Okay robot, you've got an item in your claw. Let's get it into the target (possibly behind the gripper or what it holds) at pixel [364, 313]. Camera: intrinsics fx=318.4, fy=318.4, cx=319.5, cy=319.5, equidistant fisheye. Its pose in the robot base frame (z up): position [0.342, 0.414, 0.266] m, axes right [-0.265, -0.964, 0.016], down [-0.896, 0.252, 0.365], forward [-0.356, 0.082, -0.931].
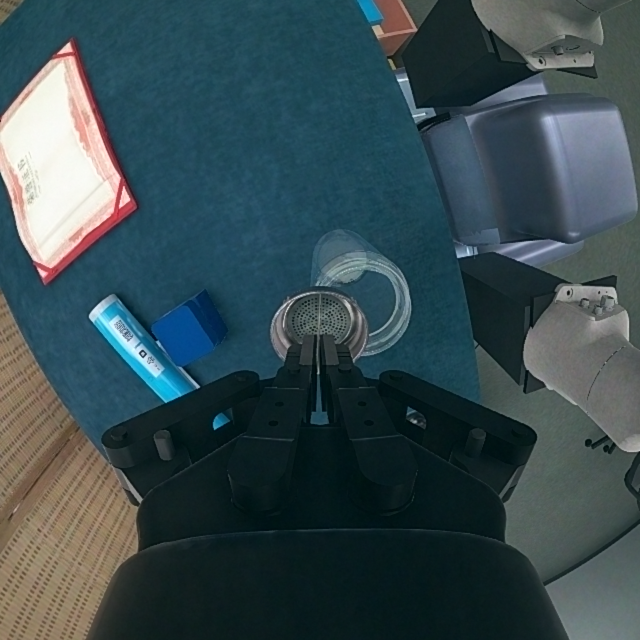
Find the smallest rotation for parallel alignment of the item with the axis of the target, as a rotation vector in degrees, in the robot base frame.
[2, 8, 0]
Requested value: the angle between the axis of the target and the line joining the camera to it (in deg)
22
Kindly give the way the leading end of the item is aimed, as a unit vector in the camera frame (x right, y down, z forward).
[-0.02, -0.50, 0.87]
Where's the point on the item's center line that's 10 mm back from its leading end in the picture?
[319, 331]
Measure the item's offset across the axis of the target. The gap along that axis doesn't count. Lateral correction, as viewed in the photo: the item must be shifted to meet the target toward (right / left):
Right
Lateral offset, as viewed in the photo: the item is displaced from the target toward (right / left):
Left
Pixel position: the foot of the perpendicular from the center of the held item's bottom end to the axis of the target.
[367, 320]
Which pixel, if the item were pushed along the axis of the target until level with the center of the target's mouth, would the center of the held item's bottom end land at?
[319, 314]
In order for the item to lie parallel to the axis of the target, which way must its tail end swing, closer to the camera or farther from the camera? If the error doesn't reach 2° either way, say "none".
Closer
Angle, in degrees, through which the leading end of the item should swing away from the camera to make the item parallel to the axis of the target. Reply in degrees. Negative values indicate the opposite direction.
8
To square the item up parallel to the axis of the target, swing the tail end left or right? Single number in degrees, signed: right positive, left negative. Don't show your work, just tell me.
2
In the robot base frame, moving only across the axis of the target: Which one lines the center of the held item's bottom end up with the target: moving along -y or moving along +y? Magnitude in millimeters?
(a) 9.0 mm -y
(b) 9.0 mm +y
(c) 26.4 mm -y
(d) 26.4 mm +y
c
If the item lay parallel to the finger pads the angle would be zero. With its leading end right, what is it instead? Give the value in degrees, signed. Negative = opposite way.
0
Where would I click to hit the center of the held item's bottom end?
[319, 322]
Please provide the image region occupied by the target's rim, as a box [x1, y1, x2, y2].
[320, 270, 405, 351]
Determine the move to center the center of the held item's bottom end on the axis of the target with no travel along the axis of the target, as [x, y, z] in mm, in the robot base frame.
[-6.5, -26.4, 0.0]
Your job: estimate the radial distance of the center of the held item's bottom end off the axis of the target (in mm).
27.2
